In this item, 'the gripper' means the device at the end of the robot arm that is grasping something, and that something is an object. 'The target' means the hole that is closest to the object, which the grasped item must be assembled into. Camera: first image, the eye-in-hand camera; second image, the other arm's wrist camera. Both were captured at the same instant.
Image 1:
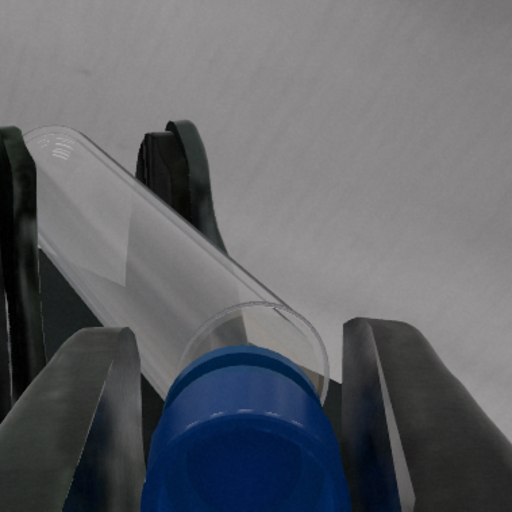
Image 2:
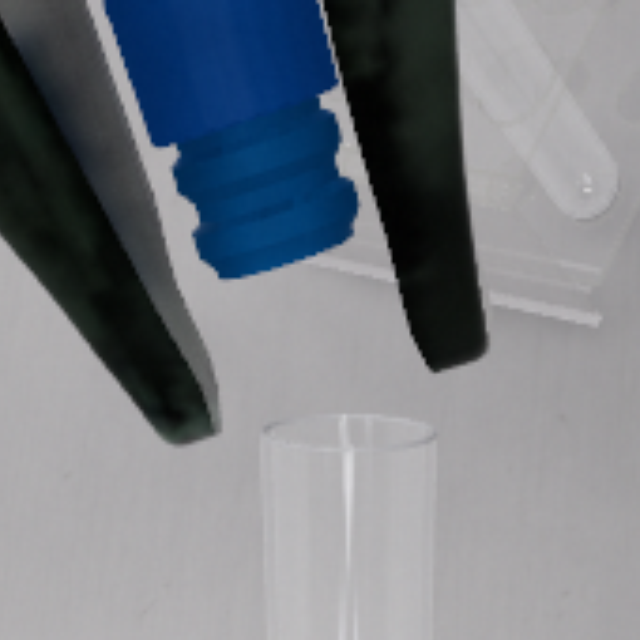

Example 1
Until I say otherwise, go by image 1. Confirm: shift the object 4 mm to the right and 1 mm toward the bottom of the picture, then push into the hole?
Not yet. Tilt the object's tail end 16° to the right and 2° toward the top of the picture, pivoting on its leading end. Then make that move, and guide it straight in.
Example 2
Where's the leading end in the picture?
[242, 414]
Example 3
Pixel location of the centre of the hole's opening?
[252, 381]
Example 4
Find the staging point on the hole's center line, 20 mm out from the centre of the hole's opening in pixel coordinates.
[344, 474]
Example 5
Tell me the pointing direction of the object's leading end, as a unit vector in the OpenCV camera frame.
[0.02, -0.18, 0.98]
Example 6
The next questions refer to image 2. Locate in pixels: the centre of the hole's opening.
[348, 430]
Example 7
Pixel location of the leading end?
[286, 256]
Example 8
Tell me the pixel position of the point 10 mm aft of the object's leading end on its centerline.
[237, 87]
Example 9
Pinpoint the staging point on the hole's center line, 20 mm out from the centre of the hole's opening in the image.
[346, 91]
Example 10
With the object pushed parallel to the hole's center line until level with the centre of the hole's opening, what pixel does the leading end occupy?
[290, 425]
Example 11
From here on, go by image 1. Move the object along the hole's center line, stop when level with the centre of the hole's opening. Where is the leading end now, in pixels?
[200, 368]
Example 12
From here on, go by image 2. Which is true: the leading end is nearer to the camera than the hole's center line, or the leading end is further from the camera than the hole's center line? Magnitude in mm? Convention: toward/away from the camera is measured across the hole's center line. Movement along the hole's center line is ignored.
Further, 2 mm
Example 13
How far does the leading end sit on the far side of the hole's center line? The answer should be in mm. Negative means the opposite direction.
+2
